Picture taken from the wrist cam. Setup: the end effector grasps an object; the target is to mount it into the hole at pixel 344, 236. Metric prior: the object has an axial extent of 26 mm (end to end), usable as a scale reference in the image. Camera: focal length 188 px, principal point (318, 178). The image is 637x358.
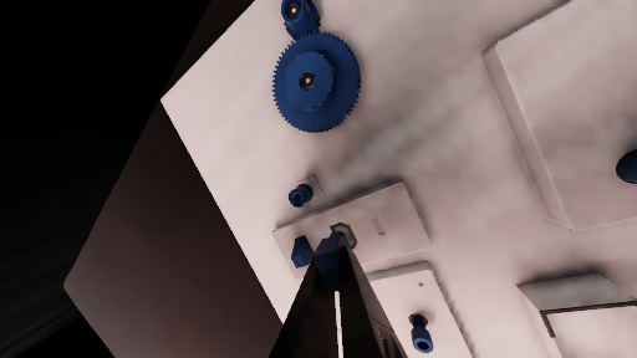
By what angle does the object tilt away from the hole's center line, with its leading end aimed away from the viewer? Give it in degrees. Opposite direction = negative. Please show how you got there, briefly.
Leading end at (342, 243)
20 mm back along its center line: (334, 264)
If it were straight, that would be at (334, 264)
The difference has a component of 0.6 px away from the viewer
At about 1.61 px/mm, that's 0.6 / 1.61 = 0.4 mm
Its tail end leans asin(0.4 / 20) = 1° that way, so its leading end points toward the viewer
=> -1
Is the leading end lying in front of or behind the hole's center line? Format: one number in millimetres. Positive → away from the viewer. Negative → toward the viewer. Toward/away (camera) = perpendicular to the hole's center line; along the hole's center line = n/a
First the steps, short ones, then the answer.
Leading end at (342, 243), hole at (344, 236)
Gap along the axis ≈ 28.4 mm
Pushed straight in, it lands at (349, 222)
Its miss has a component of 14.5 px toward the viewer
Scale that way ≈ 1.16 px/mm
Offset = 14.5 / 1.16 = 12.5 mm
=> -12.5
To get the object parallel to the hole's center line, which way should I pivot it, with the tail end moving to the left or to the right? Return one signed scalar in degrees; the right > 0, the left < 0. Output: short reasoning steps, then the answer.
Leading end at (342, 243)
20 mm back along its center line: (334, 264)
If it were straight, that would be at (334, 264)
The difference has a component of 0.6 px to the left
At about 2.0 px/mm, that's 0.6 / 2.0 = 0.3 mm
Its tail end leans asin(0.3 / 20) = 1° that way, so its leading end points to the right
=> 1
